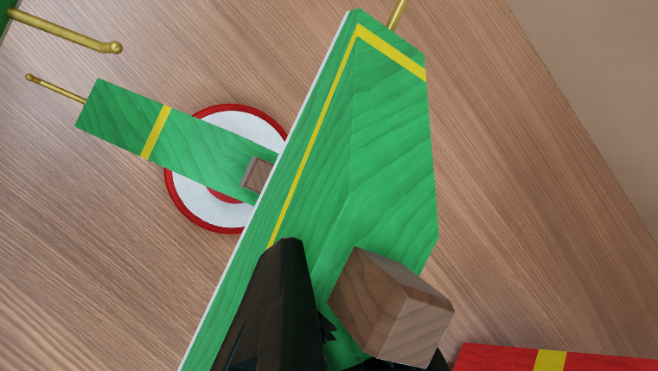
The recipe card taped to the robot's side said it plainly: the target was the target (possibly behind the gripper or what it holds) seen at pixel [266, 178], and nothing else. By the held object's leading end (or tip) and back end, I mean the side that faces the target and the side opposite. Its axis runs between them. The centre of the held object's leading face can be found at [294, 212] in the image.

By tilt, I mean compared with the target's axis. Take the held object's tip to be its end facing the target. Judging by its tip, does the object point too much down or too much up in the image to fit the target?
up

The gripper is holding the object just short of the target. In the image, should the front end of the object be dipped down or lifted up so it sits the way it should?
down

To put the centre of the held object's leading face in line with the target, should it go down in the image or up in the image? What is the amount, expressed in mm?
9.6 mm up

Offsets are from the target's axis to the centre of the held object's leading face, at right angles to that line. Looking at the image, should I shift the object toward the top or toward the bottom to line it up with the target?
Shift it toward the top of the image.

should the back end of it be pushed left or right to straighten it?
left

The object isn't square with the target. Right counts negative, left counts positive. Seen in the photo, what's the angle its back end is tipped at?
-6°
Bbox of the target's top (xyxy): [245, 157, 286, 199]
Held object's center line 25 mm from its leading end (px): [322, 240]
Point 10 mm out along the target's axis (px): [270, 179]
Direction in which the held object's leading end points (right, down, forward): [-0.38, -0.25, 0.89]
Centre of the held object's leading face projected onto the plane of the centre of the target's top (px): [274, 201]
